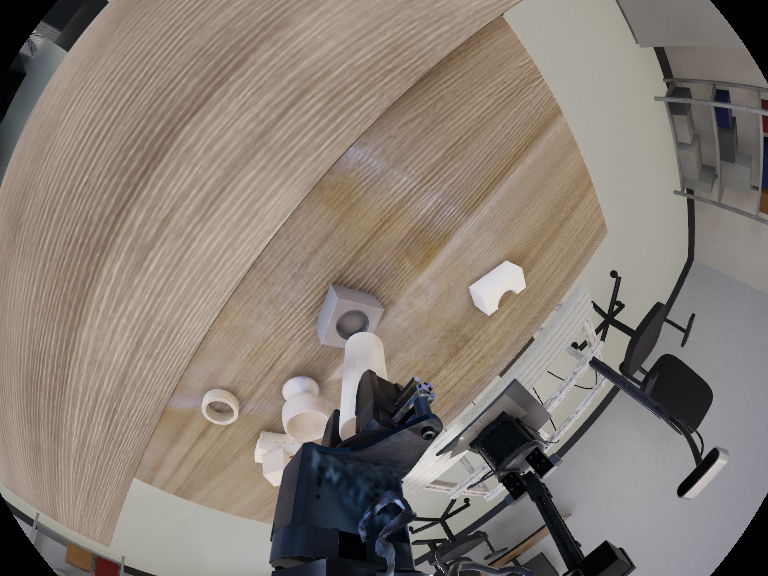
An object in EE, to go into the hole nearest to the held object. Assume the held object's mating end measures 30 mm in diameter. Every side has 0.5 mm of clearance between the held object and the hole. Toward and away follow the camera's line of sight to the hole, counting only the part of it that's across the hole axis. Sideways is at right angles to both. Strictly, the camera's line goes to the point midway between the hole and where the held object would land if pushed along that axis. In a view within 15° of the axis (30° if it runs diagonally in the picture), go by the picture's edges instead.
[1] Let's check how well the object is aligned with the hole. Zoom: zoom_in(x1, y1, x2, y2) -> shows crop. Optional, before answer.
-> zoom_in(310, 290, 410, 390)
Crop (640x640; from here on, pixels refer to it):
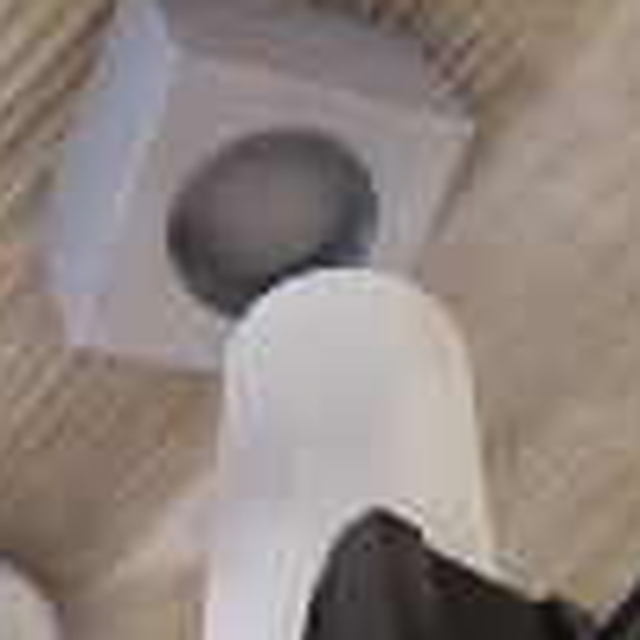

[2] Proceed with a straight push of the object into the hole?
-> Not yet. Tilt the object's tail end 13 degrees to the right and 9 degrees further from the camera, pivoting on its leading end. Then slide it straight in.
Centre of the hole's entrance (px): (273, 227)
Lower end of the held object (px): (347, 373)
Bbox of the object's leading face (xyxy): [226, 267, 467, 473]
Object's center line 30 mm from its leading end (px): (350, 511)
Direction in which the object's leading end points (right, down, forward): [-0.07, -0.33, 0.94]
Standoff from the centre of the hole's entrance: 38.3 mm
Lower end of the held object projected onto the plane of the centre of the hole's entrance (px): (271, 228)
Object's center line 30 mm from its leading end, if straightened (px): (422, 516)
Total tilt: 16 degrees
